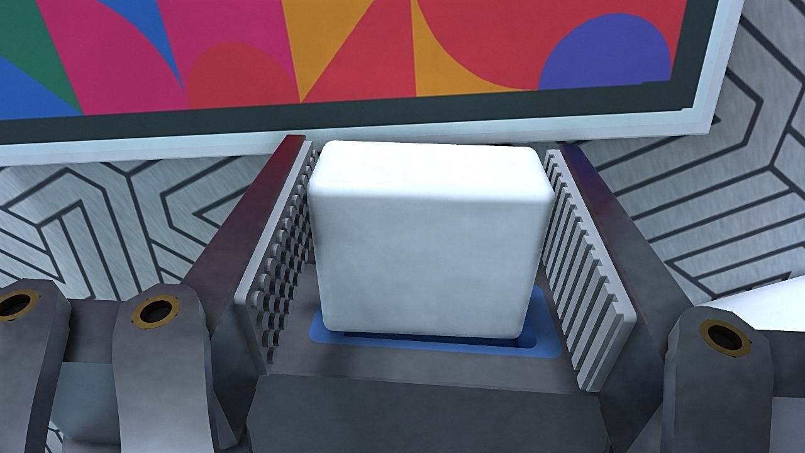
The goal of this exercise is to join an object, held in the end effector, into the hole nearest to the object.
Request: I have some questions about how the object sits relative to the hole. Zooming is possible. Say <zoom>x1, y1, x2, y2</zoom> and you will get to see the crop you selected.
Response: <zoom>180, 73, 560, 453</zoom>
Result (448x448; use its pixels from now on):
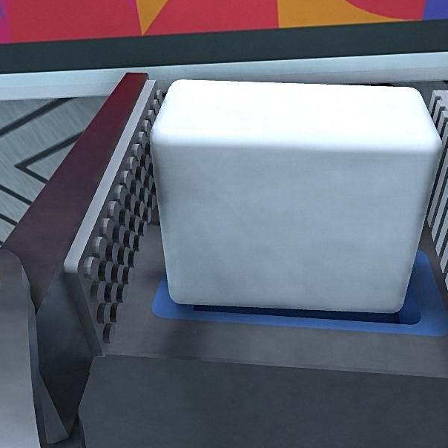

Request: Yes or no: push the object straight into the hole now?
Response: No. Tilt the object's tail end 6.3° away from the camera, pivoting on its leading end. Move the object 3.9 mm right and 2.4 mm away from the camera. Then guide it straight in.

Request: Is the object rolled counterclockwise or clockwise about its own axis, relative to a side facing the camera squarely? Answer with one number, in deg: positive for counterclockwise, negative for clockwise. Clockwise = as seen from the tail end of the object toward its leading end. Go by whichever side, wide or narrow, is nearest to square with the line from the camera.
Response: 1.9

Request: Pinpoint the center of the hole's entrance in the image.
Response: (299, 279)

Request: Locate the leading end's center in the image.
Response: (285, 275)

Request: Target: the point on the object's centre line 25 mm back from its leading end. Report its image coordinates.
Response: (289, 201)

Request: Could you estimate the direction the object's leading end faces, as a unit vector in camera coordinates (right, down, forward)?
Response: [-0.02, 0.81, 0.58]

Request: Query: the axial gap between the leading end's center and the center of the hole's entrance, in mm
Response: 2.8

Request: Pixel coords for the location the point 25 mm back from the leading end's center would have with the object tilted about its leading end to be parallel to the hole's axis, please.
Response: (290, 194)

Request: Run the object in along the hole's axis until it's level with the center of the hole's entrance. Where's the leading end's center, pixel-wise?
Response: (284, 283)
